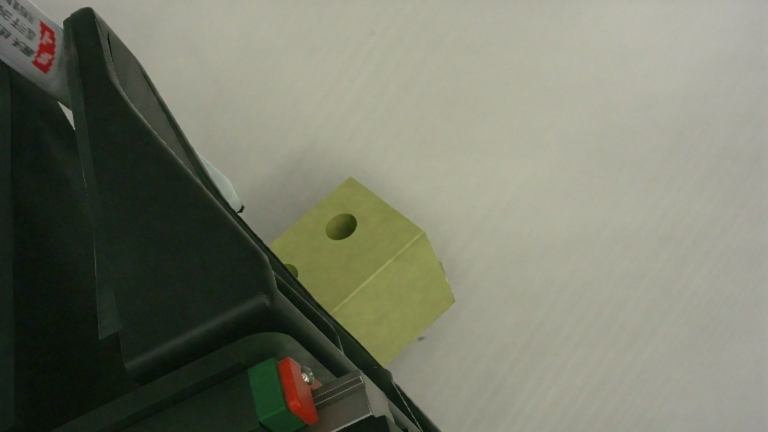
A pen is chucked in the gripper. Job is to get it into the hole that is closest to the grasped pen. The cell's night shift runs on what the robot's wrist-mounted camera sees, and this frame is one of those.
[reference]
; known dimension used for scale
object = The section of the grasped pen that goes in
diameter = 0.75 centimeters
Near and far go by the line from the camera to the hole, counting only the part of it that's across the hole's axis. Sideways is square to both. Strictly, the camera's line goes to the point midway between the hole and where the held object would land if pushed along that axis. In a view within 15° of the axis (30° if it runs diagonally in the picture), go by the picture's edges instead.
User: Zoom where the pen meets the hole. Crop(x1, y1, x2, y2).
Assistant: crop(160, 170, 330, 340)
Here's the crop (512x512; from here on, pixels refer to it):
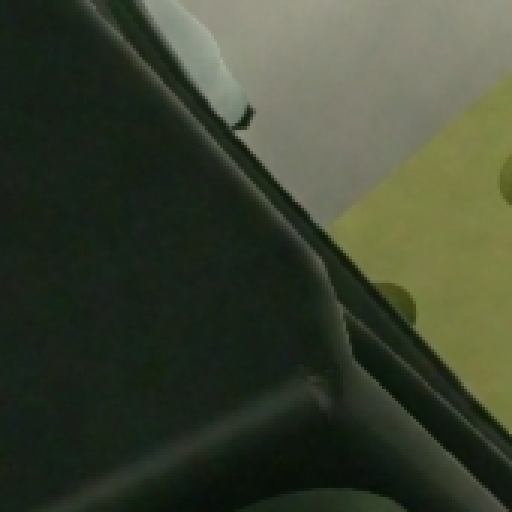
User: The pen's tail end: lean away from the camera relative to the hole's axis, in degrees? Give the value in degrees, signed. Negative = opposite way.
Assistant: -14
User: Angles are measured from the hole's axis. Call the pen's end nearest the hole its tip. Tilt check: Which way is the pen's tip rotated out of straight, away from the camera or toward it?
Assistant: The tip is rotated 14° away from the camera.
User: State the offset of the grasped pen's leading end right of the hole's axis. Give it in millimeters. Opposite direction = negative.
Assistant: 0.7
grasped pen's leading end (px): (244, 123)
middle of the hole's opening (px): (368, 324)
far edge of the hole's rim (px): (347, 293)
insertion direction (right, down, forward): [0.29, 0.61, 0.74]
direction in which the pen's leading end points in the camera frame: [0.30, 0.35, 0.89]
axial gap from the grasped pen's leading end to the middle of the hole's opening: 29.2 mm
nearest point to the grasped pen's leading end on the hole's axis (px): (236, 127)
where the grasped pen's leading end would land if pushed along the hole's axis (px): (375, 320)
